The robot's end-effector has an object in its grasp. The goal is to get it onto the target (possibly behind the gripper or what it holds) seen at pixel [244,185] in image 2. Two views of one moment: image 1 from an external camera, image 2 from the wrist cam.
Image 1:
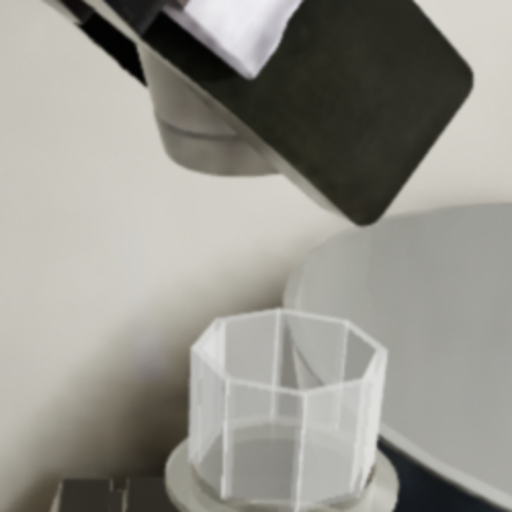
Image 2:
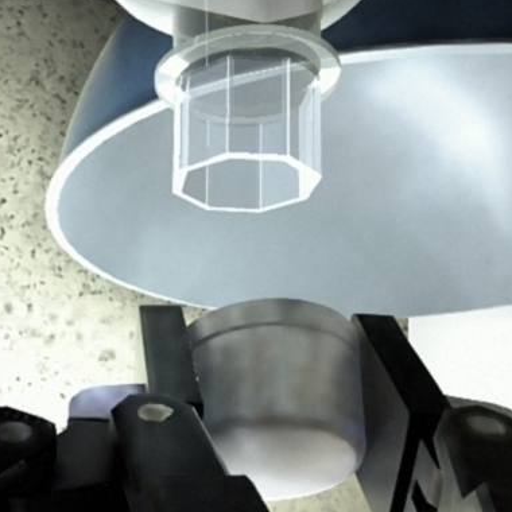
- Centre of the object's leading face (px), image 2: (263, 350)
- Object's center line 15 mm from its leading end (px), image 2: (269, 427)
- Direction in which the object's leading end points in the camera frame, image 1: [0.16, 0.74, 0.65]
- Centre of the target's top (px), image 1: (291, 348)
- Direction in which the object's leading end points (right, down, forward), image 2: [0.03, -0.87, 0.50]
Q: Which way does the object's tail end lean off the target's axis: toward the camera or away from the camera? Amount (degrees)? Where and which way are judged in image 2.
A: 19° toward
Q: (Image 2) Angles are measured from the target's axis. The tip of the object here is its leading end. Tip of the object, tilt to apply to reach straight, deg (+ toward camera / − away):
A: 19°
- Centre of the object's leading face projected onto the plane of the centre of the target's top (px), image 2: (264, 184)
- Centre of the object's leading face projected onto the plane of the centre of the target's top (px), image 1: (274, 338)
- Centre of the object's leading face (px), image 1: (289, 115)
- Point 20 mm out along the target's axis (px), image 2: (243, 293)
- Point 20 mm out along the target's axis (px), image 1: (302, 204)
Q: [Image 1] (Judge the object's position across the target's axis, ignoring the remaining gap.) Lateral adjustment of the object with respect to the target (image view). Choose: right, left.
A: Right
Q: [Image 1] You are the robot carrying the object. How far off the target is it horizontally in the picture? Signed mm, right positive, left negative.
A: -2.4 mm
